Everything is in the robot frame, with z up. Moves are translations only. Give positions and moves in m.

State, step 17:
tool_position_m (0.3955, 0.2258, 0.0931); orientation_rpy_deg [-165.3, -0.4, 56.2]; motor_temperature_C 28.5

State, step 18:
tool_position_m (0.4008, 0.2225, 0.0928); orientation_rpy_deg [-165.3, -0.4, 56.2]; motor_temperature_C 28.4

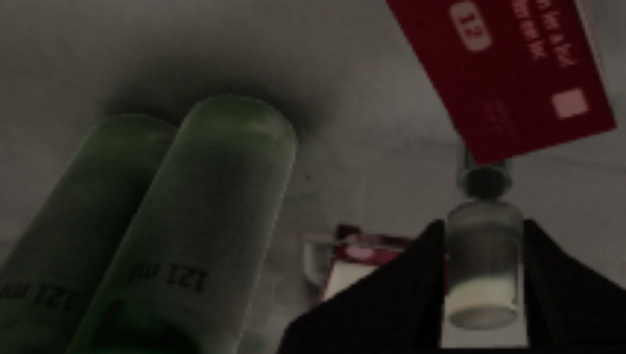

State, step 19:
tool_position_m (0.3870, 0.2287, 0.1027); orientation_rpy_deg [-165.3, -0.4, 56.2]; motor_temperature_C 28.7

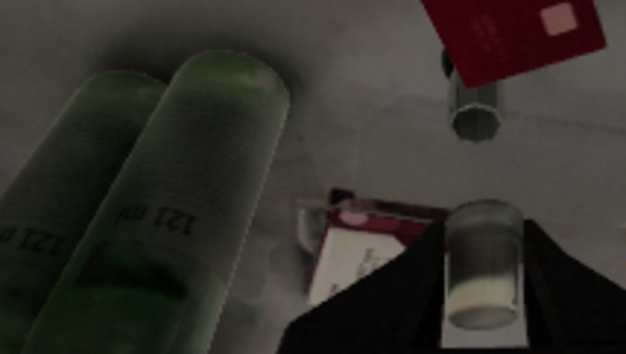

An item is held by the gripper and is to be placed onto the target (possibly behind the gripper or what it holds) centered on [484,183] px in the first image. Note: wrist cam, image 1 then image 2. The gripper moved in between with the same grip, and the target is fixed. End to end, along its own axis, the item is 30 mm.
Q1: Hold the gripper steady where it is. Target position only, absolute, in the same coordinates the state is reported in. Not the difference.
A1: (0.3870, 0.2287, 0.1027)
